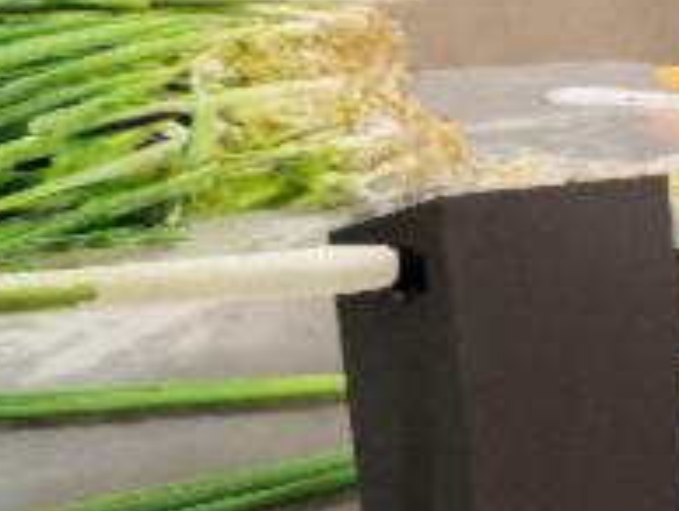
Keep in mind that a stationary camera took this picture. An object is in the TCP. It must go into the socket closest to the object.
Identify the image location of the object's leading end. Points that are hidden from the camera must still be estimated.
(395, 265)
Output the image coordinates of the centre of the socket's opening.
(407, 276)
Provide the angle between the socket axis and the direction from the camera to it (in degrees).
54
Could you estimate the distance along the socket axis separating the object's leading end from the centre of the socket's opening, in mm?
2.5
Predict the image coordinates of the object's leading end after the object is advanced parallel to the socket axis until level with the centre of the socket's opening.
(410, 263)
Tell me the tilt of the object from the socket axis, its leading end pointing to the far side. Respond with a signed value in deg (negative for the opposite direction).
-3
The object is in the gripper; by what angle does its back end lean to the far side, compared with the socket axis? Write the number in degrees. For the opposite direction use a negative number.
3
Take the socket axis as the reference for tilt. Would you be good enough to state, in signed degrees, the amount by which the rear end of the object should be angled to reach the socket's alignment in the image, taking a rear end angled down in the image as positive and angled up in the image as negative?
+2°
